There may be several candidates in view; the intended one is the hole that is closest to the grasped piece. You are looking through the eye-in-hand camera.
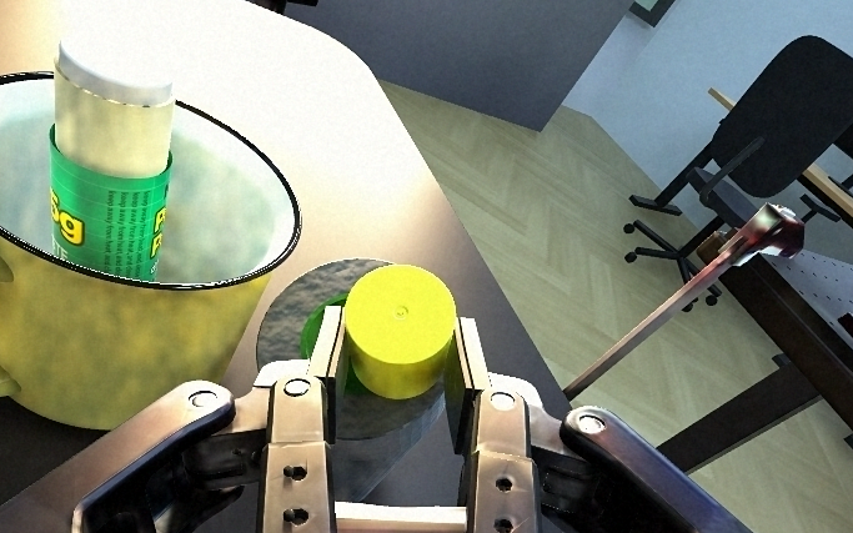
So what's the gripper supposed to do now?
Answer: Shift the grasped piece 0.0128 m left and 0.0086 m to the far side. Then push it straight in.
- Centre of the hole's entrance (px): (357, 341)
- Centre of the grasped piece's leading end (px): (398, 353)
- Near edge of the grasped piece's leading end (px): (405, 398)
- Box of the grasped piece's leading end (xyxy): [351, 311, 445, 399]
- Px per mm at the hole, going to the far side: 2.7
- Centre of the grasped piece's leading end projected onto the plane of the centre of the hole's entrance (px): (398, 360)
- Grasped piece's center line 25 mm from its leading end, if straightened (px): (397, 317)
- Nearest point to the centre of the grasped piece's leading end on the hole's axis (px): (355, 334)
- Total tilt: 2°
